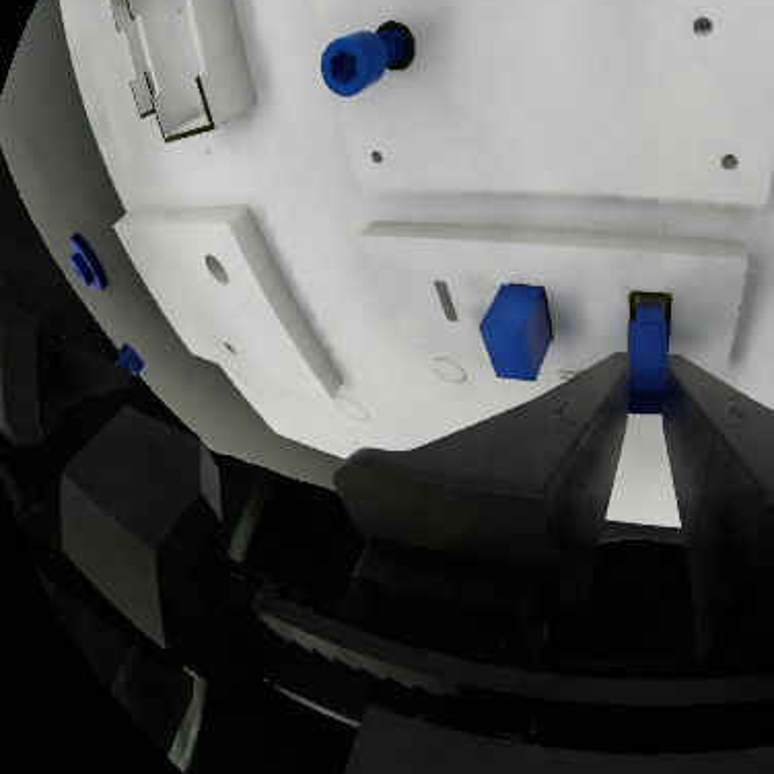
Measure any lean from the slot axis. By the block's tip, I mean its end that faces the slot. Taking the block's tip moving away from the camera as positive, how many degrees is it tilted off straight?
3°

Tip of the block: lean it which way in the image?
Right
